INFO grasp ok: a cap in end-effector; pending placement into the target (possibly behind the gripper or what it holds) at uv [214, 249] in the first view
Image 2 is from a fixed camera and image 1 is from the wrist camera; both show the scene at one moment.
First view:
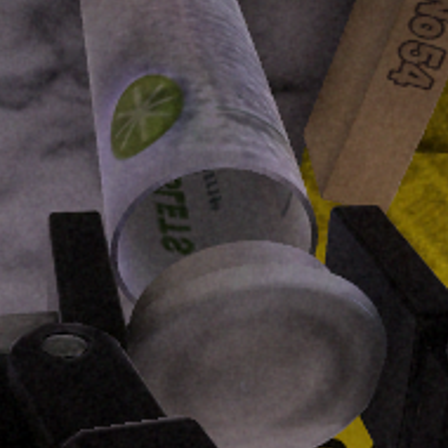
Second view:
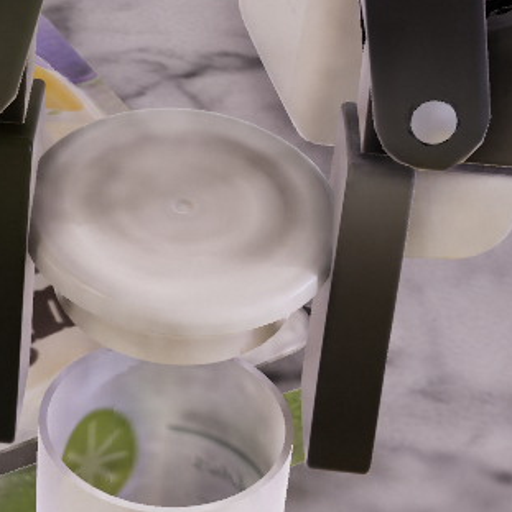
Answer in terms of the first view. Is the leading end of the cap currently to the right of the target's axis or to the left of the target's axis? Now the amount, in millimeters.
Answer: 0.7 mm right
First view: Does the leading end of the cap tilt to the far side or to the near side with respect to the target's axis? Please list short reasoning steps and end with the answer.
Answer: If it were straight, the cap would be seen about 43° from end-on
It's seen about 47° from end-on
Its tail end leans 47 - 43 = 4° to the far side, so its leading end points to the near side
Answer: Near side
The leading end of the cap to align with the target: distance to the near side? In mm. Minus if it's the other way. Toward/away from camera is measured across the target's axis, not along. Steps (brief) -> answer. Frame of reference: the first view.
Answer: The first view: leading end at x=235, y=321, target at x=214, y=249
The second view: leading end at x=174, y=278, target at x=165, y=422
Let g be the gap along the axis, d the offset away from the first view's camera, and s the offset to the right in the first view
s ≈ 0.7 mm
In the first view it looks 9.6 mm out along the axis: 0.64 g + 0.77 d = 9.6
In the second view it looks 16.3 mm out along the axis: 0.73 g - 0.66 d + 0.19 s = 16.3
Solving: g = 19.1 mm, d = -3.4 mm
Answer: -3.4
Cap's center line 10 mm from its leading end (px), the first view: x=248, y=379
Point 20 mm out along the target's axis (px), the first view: x=235, y=346
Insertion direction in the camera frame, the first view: [0.05, -0.54, 0.84]
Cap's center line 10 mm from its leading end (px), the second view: x=181, y=211
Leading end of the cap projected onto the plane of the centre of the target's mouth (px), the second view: x=164, y=402
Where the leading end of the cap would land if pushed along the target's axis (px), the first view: x=215, y=229
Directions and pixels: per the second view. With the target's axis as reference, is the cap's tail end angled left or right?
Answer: Right
